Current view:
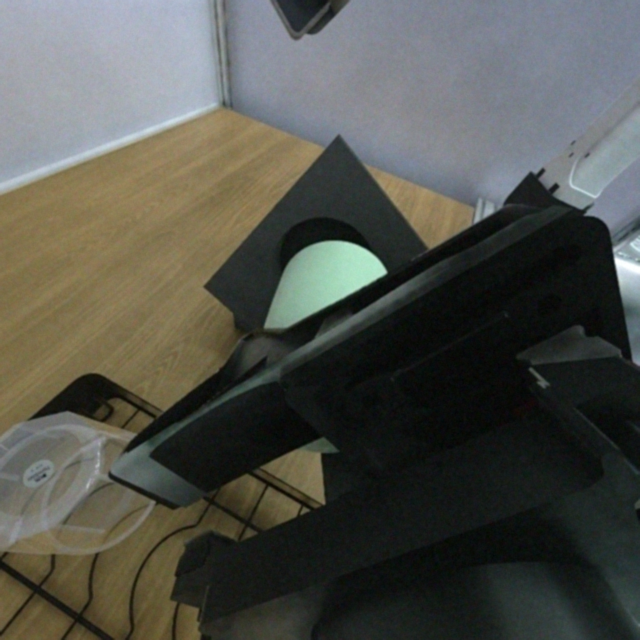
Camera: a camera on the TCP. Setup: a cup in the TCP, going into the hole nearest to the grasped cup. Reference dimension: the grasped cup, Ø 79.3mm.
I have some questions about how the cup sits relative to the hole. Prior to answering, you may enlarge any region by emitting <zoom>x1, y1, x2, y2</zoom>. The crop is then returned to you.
<zoom>210, 150, 460, 400</zoom>
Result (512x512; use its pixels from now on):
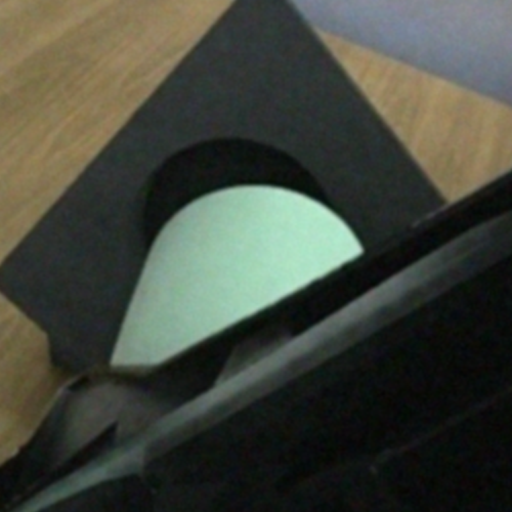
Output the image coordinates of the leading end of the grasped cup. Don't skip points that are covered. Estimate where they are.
[255, 293]
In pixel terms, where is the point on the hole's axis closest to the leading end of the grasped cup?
[222, 270]
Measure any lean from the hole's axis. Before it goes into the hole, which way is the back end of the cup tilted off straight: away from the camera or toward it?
The back end is tilted 10° away from the camera.
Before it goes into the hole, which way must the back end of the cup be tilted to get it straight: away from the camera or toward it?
The back end must be tilted 10° toward the camera.
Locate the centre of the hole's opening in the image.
[229, 250]
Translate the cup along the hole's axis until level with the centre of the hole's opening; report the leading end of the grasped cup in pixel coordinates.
[258, 271]
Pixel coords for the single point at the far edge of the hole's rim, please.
[208, 343]
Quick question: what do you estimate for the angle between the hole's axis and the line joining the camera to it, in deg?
19°
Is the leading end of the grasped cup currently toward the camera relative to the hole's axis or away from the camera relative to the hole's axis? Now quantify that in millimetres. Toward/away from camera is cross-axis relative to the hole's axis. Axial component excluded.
away, 5.5 mm
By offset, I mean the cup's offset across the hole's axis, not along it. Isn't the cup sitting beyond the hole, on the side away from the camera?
Yes
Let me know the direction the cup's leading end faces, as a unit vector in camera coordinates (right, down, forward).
[0.14, -0.61, 0.78]
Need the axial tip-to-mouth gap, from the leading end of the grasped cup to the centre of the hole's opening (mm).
21.5 mm
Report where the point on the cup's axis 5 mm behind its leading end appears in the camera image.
[253, 300]
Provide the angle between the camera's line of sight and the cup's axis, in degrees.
33°
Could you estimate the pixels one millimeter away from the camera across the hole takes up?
2.5
